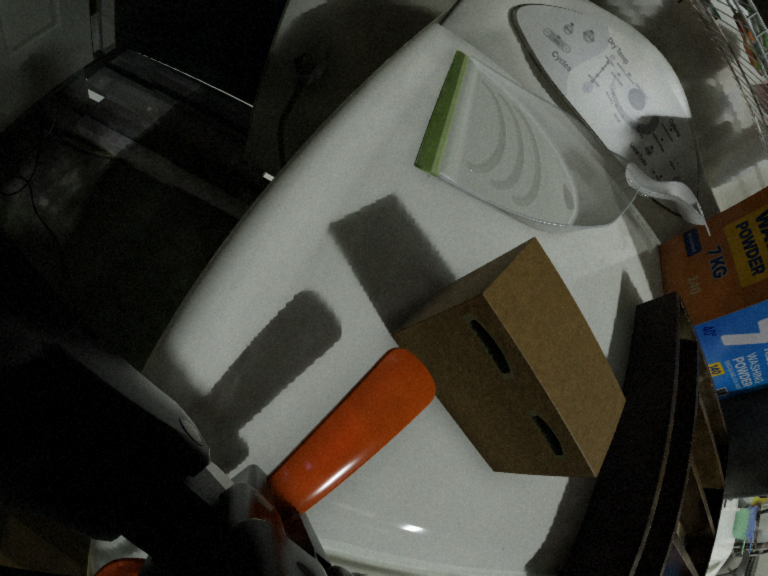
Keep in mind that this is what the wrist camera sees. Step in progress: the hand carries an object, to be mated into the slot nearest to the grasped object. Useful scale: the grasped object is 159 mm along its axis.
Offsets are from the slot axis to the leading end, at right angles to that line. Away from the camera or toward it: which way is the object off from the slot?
away

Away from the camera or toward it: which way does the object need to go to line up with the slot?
toward

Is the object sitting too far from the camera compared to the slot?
Yes

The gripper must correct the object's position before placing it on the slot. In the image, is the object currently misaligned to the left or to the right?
To the left

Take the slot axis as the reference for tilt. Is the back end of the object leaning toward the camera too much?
No

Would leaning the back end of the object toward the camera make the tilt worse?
No

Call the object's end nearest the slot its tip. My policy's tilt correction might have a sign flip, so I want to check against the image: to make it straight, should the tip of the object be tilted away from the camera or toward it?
The tip should be tilted away from the camera.
